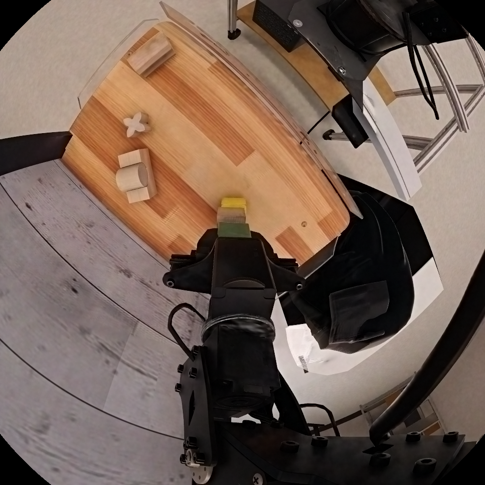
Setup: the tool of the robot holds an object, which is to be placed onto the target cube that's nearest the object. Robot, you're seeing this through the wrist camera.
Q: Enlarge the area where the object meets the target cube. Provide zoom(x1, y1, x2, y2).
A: zoom(170, 180, 270, 280)
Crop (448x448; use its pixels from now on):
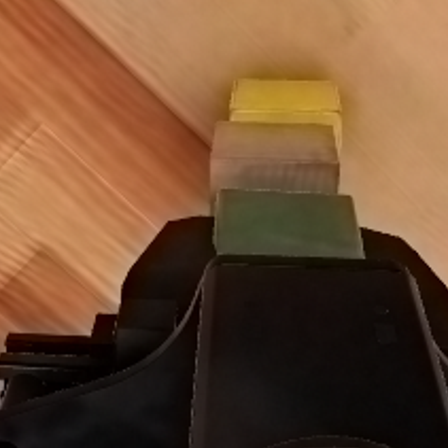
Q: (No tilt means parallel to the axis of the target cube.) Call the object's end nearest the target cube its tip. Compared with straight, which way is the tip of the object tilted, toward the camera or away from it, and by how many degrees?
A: Toward the camera, 5.0°
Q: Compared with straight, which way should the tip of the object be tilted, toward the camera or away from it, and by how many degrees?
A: Away from the camera, 5.0°
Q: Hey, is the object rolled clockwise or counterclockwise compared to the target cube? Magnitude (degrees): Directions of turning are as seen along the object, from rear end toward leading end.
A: 1.5° clockwise
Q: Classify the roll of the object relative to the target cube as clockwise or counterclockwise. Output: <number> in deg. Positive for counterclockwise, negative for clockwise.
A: -1.5
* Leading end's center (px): [281, 249]
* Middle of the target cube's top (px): [272, 219]
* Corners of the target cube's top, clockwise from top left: [209, 158], [341, 163], [332, 277], [207, 273]
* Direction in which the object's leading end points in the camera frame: [-0.06, -0.53, 0.85]
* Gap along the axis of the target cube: 16 mm
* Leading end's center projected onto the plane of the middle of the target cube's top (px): [280, 219]
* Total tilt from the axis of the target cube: 5.1°
